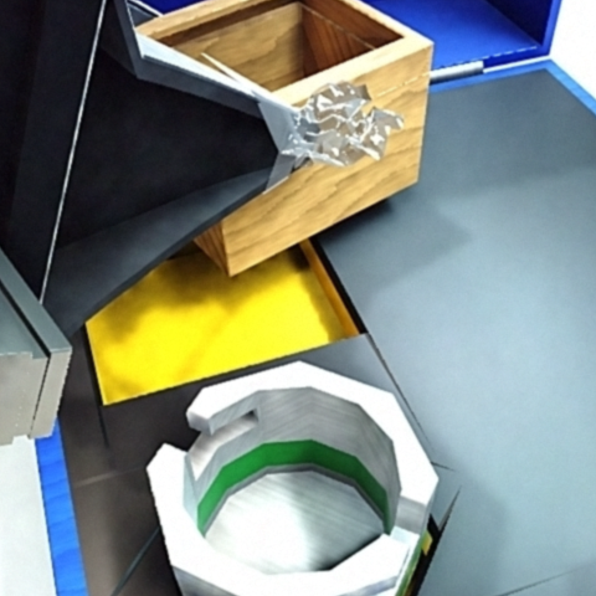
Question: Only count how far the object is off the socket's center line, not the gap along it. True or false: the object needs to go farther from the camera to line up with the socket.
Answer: False

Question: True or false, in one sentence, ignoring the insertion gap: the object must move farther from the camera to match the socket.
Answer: False, it must not move farther from the camera.

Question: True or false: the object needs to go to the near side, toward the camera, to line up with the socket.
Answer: True

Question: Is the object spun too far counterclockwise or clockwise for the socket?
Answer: Counterclockwise

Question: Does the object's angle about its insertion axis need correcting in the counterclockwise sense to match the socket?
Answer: No.

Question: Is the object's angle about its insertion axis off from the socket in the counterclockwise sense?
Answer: Yes.

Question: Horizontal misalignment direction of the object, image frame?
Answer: right

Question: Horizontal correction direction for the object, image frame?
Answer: left

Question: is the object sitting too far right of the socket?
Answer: yes
